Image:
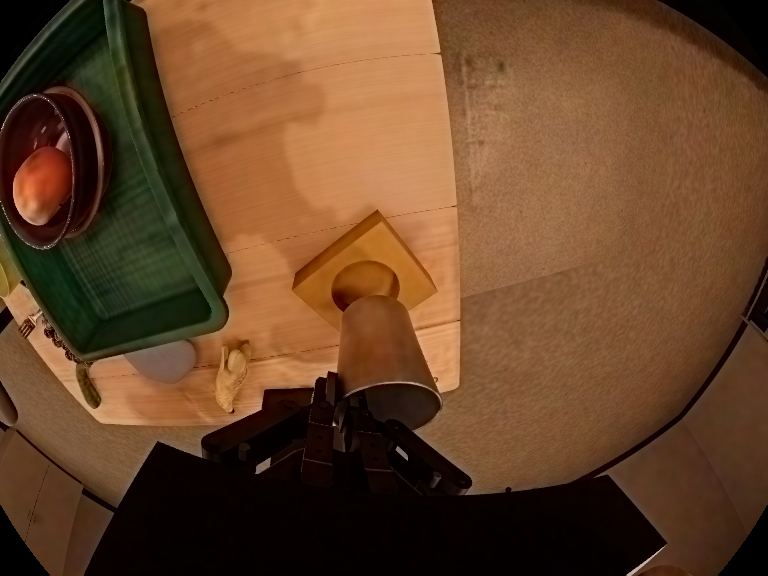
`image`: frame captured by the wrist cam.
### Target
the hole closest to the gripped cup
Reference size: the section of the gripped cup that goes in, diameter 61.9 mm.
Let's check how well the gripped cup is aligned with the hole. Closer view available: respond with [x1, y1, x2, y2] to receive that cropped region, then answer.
[230, 230, 470, 470]
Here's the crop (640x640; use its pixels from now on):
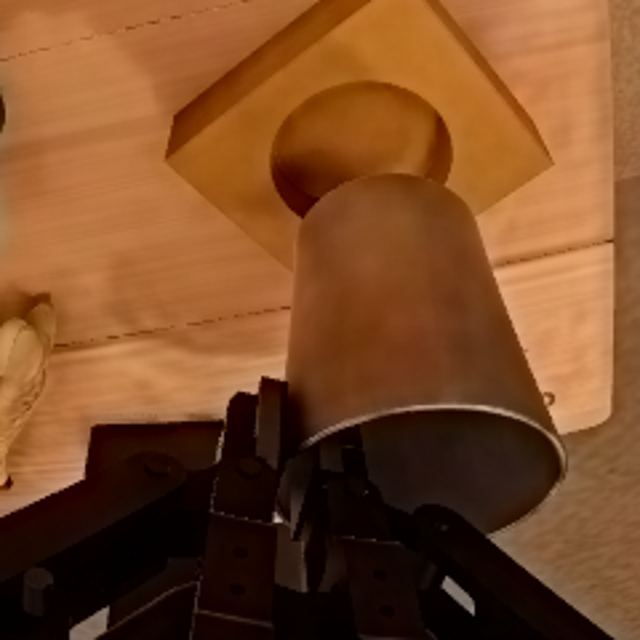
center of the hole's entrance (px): [362, 162]
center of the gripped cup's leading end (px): [386, 242]
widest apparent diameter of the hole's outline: 183 px
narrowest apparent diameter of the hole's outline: 151 px
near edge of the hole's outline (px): [349, 81]
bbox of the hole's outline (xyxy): [269, 80, 452, 233]
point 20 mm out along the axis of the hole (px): [366, 194]
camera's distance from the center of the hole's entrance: 29.2 cm
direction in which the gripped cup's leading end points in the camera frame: [-0.11, -0.58, 0.81]
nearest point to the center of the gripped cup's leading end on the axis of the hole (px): [371, 225]
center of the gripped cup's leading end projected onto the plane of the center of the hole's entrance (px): [375, 178]
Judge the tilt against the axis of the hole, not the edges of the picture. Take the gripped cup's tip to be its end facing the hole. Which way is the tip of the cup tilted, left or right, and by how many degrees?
Right, 2 degrees
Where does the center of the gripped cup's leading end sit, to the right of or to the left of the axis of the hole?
right
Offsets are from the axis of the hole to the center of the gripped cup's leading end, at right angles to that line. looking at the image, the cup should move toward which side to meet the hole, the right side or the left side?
the left side
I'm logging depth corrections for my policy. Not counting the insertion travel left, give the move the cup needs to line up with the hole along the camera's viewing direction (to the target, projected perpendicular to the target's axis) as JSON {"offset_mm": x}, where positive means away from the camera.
{"offset_mm": -8.2}
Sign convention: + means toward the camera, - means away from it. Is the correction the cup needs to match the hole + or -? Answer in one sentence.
The correction is +.
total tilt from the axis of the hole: 3 degrees
